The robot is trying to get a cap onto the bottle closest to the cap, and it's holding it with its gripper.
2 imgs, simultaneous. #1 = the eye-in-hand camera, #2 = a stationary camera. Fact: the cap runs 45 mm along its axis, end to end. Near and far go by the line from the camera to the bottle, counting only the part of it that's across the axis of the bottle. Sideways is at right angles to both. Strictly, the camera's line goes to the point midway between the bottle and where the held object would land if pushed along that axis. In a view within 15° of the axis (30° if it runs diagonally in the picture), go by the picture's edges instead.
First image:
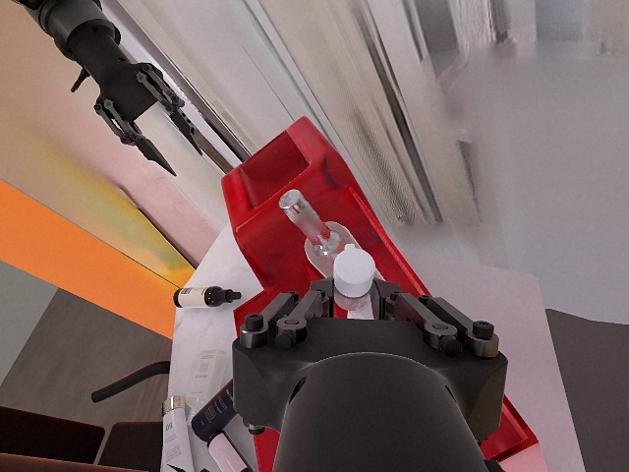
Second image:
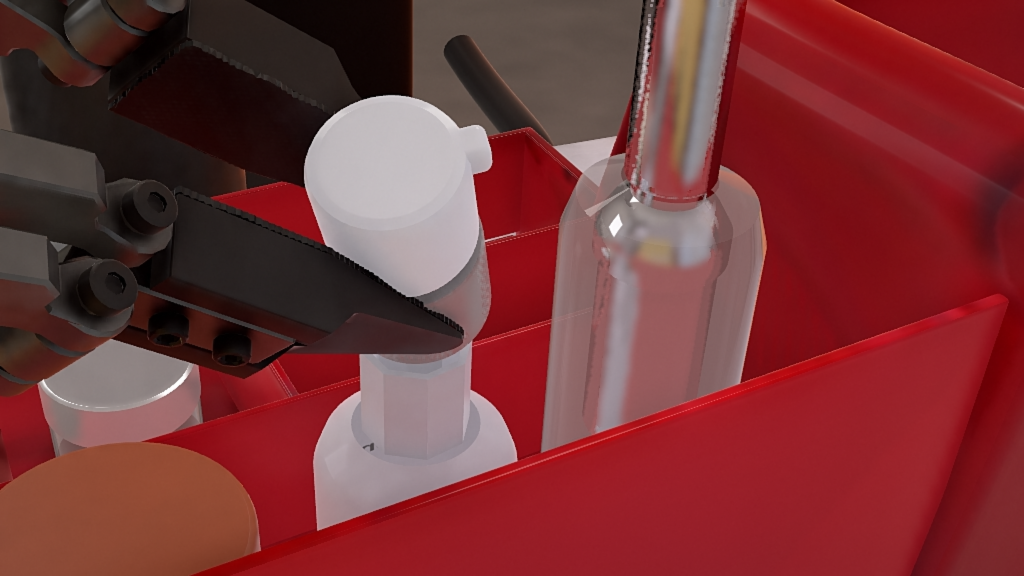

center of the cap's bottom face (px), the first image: (350, 293)
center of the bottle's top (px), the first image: (356, 300)
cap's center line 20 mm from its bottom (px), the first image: (352, 282)
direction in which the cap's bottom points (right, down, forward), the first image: [0.04, 0.51, 0.86]
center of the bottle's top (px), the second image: (416, 343)
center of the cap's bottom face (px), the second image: (419, 300)
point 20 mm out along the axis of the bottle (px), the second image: (416, 250)
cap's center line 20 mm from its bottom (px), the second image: (406, 244)
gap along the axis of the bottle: 9 mm
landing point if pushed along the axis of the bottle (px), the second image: (419, 342)
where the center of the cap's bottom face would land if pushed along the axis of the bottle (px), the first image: (356, 299)
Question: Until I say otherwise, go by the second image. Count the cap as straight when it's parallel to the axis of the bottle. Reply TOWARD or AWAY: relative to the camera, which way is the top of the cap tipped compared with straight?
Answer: TOWARD
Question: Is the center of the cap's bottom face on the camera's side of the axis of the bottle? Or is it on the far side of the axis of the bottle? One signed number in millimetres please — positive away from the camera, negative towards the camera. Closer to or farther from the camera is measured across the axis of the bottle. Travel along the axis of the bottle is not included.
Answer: 0
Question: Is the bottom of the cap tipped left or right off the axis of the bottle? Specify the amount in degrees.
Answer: 6° right
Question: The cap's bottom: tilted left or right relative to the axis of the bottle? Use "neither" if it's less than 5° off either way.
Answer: right
